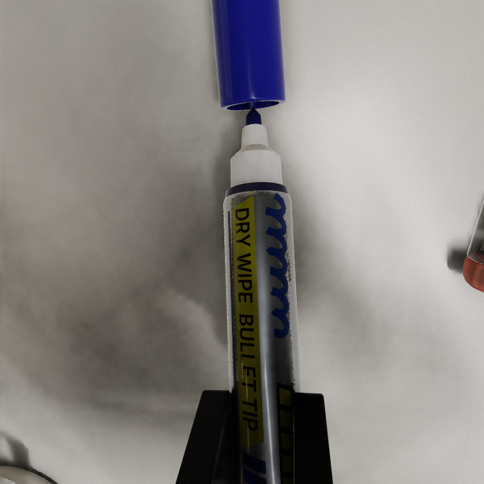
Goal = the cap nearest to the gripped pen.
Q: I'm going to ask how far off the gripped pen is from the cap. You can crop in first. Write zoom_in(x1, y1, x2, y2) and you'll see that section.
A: zoom_in(180, 60, 330, 210)
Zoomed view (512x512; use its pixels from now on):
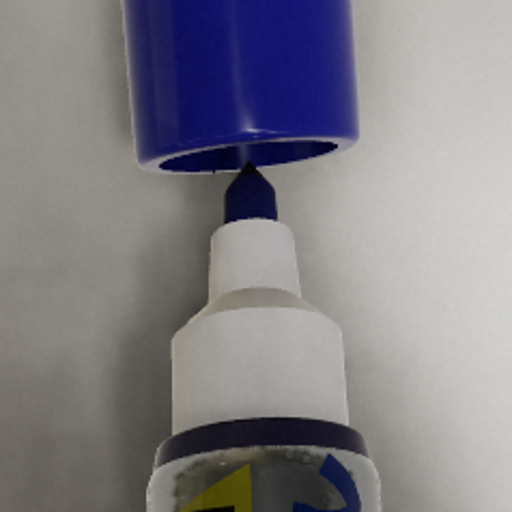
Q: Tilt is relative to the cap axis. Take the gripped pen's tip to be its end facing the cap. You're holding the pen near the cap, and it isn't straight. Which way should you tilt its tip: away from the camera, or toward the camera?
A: toward
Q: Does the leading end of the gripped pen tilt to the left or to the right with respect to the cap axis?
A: Right
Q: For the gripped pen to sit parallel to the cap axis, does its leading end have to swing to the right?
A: No
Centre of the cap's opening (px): [247, 157]
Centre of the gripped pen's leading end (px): [248, 160]
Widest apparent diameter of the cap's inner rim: 179 px
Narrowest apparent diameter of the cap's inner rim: 24 px
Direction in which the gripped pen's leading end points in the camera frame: [-0.04, -1.00, 0.07]
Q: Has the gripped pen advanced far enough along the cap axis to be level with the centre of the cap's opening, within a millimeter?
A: Yes
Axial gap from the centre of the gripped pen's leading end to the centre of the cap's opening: 0 mm
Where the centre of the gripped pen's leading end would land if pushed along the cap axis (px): [248, 157]
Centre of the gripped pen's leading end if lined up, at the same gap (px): [248, 160]
